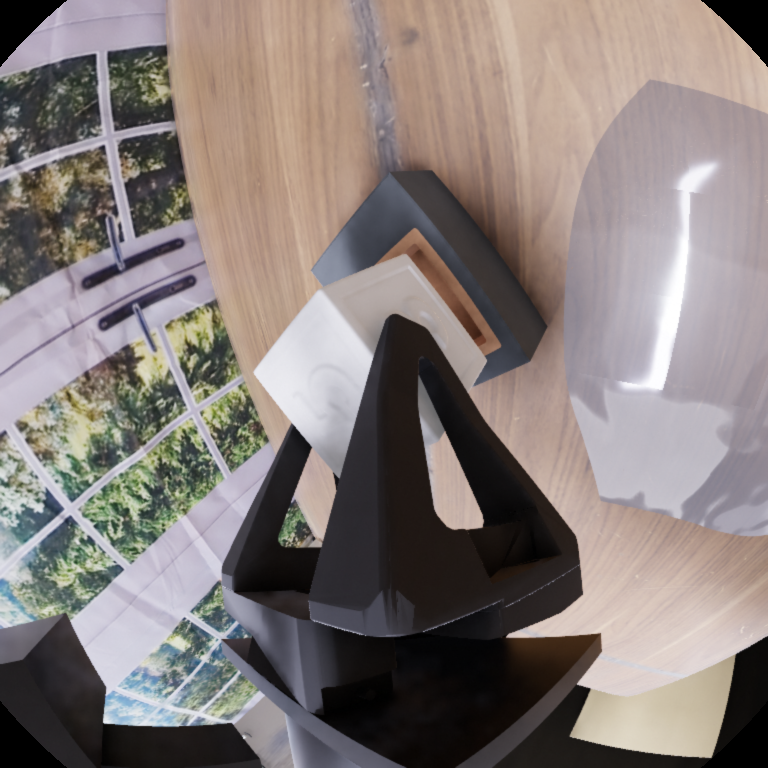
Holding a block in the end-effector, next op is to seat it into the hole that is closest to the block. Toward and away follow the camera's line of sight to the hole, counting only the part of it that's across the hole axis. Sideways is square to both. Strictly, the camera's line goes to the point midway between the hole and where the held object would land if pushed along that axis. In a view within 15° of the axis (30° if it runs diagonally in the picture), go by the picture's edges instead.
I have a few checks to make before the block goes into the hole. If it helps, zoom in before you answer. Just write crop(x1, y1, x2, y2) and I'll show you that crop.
crop(290, 160, 660, 530)
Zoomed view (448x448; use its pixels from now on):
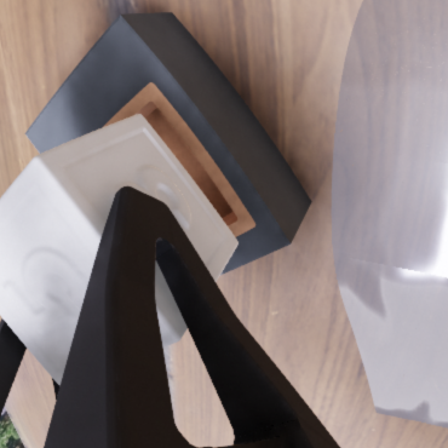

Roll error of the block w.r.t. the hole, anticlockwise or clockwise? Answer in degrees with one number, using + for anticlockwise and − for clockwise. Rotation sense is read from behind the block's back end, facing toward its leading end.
1.1

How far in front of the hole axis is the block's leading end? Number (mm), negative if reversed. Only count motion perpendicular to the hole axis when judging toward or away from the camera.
15

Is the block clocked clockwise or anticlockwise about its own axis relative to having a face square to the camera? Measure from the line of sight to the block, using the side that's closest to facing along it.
Clockwise

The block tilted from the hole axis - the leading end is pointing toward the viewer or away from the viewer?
Away

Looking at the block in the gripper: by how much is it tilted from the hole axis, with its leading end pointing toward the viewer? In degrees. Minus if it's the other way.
-6.4
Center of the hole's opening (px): [149, 192]
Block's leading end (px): [138, 215]
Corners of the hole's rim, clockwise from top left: [74, 172], [151, 98], [240, 220], [147, 269]
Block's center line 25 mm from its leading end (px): [100, 247]
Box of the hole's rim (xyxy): [74, 98, 240, 269]
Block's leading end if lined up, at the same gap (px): [106, 224]
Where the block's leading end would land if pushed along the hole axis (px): [180, 183]
